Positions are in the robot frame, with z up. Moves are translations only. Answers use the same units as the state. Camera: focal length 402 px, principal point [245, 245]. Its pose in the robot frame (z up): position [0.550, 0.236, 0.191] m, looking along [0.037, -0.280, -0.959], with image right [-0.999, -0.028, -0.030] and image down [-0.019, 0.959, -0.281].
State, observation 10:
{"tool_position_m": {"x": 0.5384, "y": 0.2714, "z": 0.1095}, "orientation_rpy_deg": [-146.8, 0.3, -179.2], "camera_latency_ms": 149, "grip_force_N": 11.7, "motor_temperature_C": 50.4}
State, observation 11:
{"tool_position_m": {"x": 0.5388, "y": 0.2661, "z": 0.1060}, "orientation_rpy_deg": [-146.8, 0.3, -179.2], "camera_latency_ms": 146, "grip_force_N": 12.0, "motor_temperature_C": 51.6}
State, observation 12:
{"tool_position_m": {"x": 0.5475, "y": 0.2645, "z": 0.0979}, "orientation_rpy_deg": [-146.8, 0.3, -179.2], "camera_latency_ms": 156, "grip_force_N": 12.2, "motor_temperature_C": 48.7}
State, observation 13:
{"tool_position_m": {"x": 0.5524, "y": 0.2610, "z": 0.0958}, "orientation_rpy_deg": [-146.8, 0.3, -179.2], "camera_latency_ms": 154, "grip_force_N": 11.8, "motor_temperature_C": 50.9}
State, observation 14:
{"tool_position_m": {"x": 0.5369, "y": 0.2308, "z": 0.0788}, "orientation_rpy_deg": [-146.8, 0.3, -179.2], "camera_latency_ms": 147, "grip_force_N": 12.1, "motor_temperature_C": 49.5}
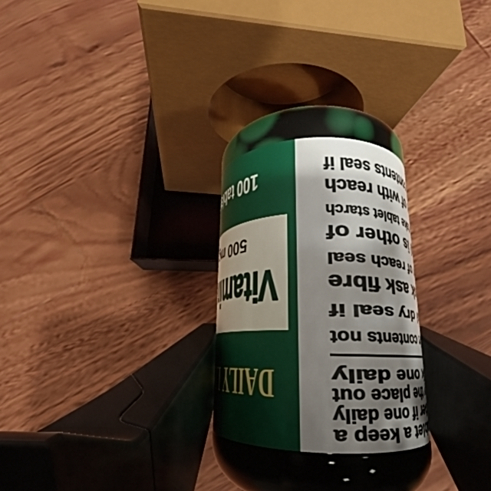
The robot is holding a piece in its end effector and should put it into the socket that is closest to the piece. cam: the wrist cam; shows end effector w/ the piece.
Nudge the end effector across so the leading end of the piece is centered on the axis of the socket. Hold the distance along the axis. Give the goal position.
{"x": 0.5431, "y": 0.2308, "z": 0.0666}

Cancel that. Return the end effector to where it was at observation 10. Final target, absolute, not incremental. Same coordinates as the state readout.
{"x": 0.5384, "y": 0.2714, "z": 0.1095}

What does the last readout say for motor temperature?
49.5 C
